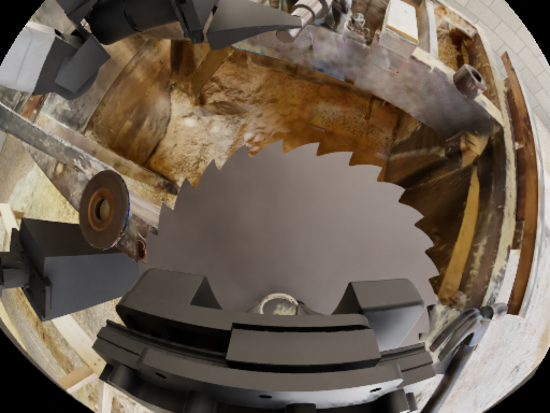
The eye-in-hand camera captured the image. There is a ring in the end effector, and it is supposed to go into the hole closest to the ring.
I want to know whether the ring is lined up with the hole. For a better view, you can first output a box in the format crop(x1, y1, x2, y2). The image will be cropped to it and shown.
crop(200, 250, 320, 370)
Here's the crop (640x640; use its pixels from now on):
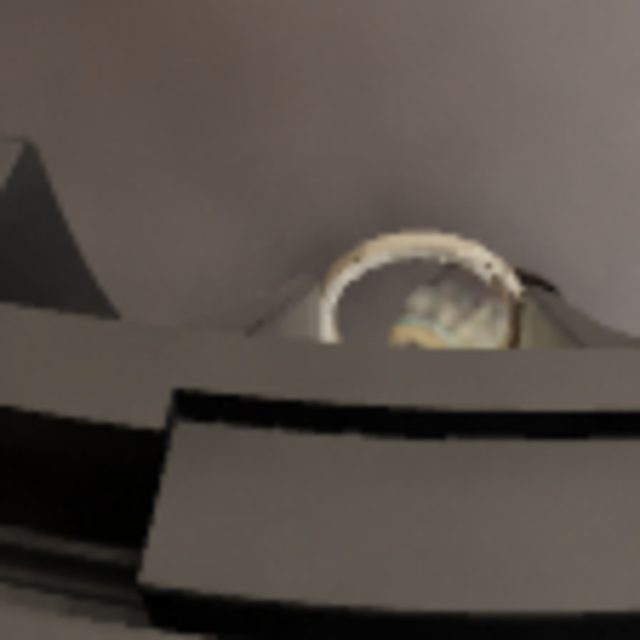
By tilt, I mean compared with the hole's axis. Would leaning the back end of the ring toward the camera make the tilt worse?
No
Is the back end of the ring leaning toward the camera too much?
No
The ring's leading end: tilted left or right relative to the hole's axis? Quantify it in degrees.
right, 3 degrees
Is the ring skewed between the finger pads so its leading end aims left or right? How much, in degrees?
Can't tell exactly from this view: probably between 9 degrees left and 47 degrees right. A closer look or another angle would help.
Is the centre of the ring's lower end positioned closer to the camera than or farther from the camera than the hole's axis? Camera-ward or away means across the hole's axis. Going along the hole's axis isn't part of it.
closer
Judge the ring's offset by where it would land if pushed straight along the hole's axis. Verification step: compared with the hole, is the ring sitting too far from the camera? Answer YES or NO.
NO
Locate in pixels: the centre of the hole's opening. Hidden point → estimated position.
[485, 350]
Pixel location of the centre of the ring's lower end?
[421, 314]
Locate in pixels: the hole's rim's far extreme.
[489, 433]
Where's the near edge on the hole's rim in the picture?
[480, 262]
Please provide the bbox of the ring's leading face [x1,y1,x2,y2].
[316, 231, 526, 389]
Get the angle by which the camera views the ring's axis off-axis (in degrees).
39 degrees
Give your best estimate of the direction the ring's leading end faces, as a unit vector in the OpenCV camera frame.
[0.05, -0.20, 0.98]
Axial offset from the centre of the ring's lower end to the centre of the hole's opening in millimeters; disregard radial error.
Can't tell exactly from this far: about 10 to 30 mm. A closer look would settle it.
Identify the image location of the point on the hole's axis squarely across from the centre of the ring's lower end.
[490, 389]
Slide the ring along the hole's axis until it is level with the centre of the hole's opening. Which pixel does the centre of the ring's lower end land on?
[421, 281]
